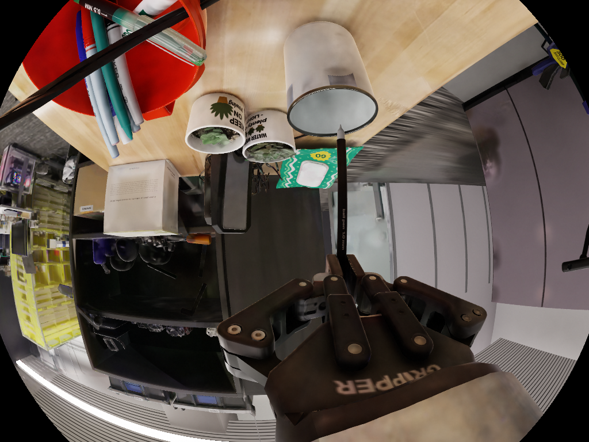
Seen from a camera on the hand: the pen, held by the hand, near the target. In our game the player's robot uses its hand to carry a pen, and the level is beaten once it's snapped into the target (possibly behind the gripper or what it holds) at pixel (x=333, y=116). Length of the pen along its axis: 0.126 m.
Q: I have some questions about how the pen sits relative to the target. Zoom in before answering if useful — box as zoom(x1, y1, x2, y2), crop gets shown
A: zoom(230, 10, 430, 210)
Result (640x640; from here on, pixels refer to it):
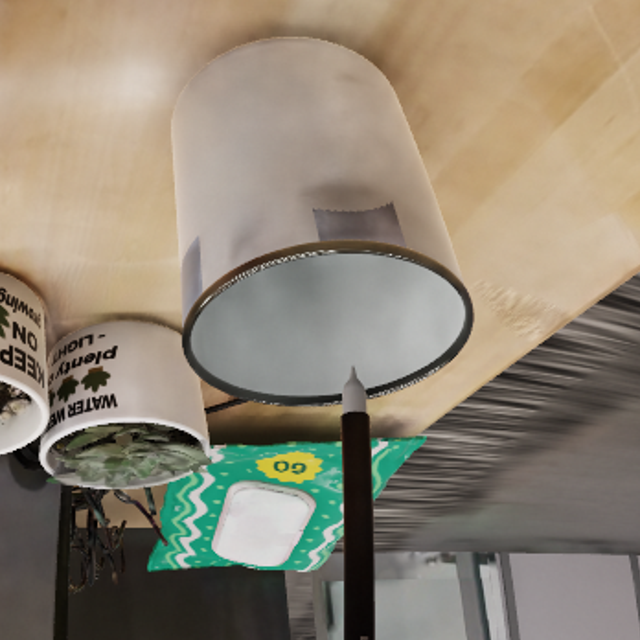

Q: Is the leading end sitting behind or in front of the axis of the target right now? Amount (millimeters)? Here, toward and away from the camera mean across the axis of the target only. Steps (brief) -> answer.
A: Leading end at [352, 365], target at [330, 341]
Gap along the axis ≈ 3.6 mm
Pushed straight in, it lands at [350, 354]
Its miss has a component of 15.8 px away from the viewer
Scale that way ≈ 2.0 px/mm
Offset = 15.8 / 2.0 = 7.9 mm
=> Behind, 7.9 mm

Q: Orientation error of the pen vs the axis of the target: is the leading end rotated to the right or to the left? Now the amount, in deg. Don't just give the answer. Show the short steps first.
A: Leading end at [352, 365]
50 mm back along its center line: [359, 550]
If it were straight, that would be at [381, 548]
The difference has a component of 22.5 px to the left
At about 4.16 px/mm, that's 22.5 / 4.16 = 5.4 mm
Its rear end leans asin(5.4 / 50) = 6° that way, so its leading end points to the right
=> Right, 6 degrees
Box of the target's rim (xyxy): [190, 253, 466, 405]
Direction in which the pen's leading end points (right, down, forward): [0.02, -1.00, 0.05]
